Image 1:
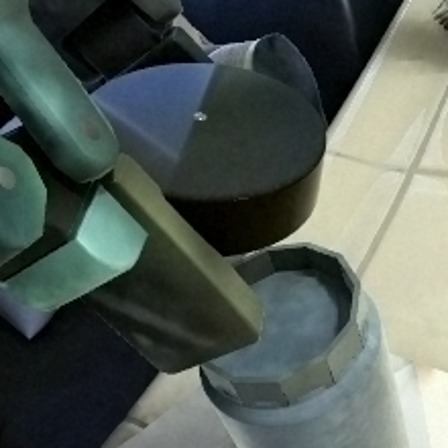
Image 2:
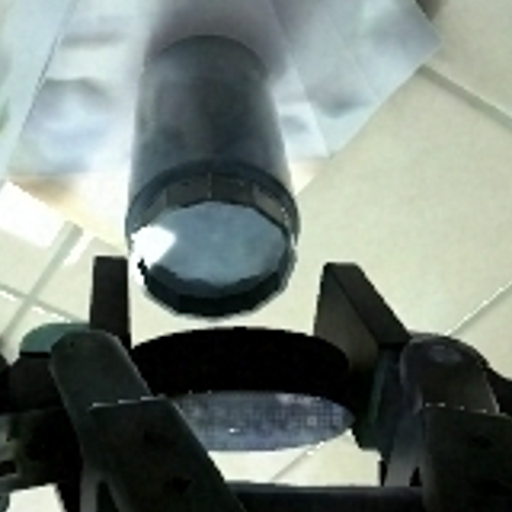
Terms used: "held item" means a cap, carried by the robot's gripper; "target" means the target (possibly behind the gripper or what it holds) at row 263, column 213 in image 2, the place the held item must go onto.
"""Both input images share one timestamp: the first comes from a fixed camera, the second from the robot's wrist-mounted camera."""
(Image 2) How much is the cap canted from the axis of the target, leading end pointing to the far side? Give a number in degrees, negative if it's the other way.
-24
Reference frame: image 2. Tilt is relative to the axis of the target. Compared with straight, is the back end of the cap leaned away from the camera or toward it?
Away from the camera
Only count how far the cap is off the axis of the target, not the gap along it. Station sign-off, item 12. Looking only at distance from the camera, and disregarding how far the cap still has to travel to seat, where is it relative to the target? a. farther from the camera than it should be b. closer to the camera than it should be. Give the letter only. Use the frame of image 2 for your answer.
b
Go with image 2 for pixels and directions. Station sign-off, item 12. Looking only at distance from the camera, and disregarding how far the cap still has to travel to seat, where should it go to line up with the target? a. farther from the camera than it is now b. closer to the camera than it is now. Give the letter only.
a
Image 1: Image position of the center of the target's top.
(272, 307)
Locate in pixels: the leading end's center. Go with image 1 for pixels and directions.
(198, 176)
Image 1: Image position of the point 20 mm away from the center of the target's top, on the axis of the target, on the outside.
(241, 239)
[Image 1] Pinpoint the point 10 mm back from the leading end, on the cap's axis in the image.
(199, 129)
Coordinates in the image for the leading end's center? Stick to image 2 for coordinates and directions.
(230, 366)
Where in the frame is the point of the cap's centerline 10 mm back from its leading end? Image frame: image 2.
(232, 416)
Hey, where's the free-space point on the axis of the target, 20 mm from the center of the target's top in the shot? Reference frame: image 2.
(216, 323)
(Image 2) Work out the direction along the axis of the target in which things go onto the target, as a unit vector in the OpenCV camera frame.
[0.08, -0.63, 0.77]
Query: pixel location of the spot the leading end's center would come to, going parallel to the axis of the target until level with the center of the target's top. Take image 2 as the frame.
(222, 254)
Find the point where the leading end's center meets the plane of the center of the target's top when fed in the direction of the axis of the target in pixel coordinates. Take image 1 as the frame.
(259, 303)
